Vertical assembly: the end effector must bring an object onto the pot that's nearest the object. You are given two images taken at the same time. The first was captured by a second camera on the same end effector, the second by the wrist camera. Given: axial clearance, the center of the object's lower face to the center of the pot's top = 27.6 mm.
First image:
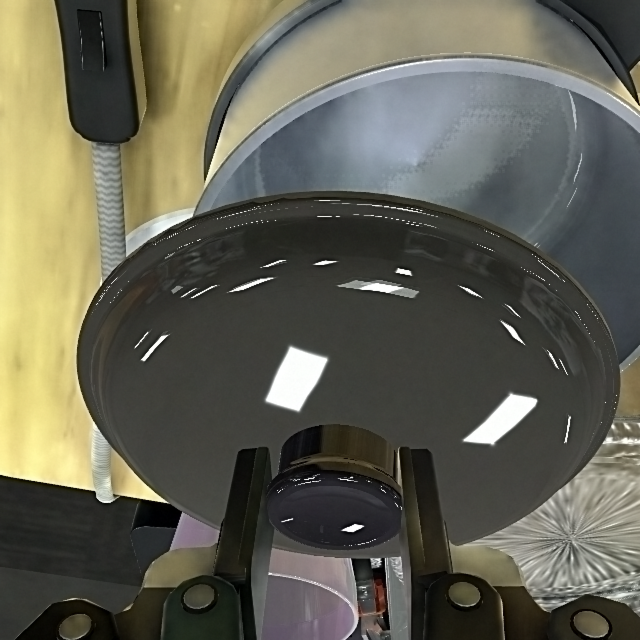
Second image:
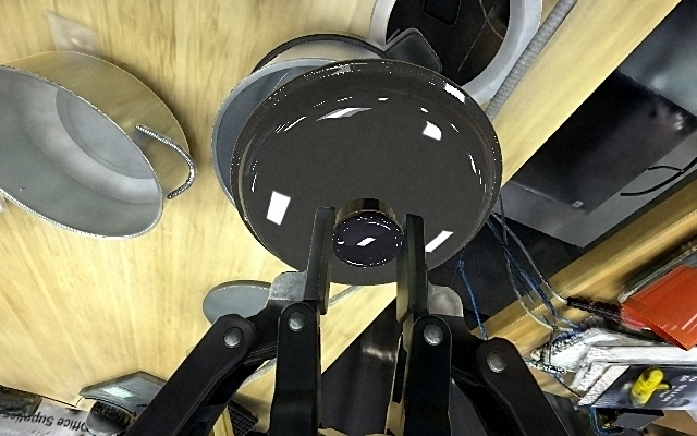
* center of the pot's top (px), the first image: (434, 295)
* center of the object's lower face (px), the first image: (342, 408)
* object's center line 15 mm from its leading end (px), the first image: (338, 462)
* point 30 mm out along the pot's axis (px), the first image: (447, 388)
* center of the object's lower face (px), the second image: (364, 201)
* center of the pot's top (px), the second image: (323, 179)
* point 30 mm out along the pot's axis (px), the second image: (314, 214)
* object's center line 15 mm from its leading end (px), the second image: (365, 222)
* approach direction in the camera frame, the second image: [0.07, -0.66, 0.75]
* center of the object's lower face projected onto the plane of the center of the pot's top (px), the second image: (366, 169)
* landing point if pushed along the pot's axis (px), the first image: (340, 324)

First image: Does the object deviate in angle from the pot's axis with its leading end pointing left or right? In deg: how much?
right, 3.7 degrees

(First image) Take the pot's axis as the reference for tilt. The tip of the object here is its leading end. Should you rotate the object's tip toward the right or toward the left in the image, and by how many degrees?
Toward the left, 3.7°

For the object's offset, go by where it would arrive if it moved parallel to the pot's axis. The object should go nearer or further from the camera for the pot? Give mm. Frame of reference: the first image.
Nearer, 7.3 mm.

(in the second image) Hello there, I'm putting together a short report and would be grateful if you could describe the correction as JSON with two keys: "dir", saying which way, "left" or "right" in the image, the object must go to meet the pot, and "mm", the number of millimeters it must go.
{"dir": "left", "mm": 22.6}

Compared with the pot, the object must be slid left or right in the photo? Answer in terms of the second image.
Left
